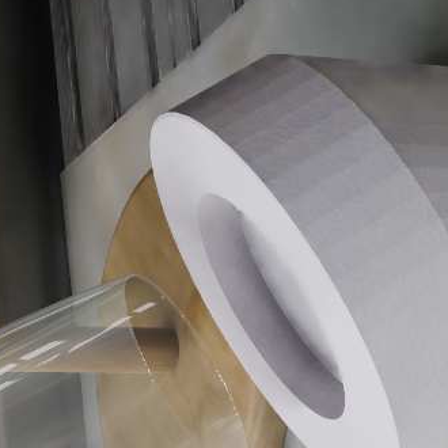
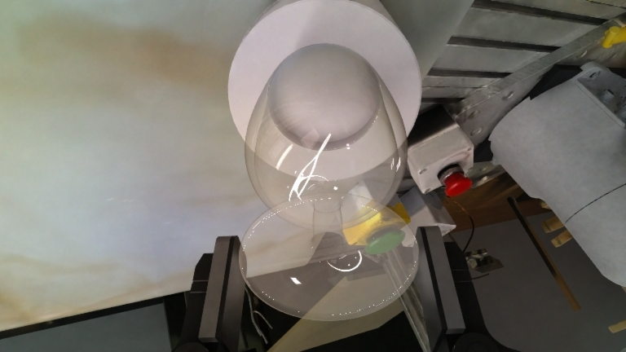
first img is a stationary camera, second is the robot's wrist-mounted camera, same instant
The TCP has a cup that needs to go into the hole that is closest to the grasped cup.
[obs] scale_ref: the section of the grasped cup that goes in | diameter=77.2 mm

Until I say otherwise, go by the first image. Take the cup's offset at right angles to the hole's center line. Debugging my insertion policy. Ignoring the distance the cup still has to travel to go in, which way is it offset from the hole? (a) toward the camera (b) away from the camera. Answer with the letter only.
b
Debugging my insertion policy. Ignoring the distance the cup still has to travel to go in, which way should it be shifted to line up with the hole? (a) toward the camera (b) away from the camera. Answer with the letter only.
a
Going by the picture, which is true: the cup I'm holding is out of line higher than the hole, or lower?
lower
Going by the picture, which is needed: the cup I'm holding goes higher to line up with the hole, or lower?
higher
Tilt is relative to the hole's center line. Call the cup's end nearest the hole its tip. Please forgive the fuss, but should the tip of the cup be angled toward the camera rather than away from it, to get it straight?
Yes
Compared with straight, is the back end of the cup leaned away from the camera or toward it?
Toward the camera
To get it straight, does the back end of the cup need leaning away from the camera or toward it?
Away from the camera
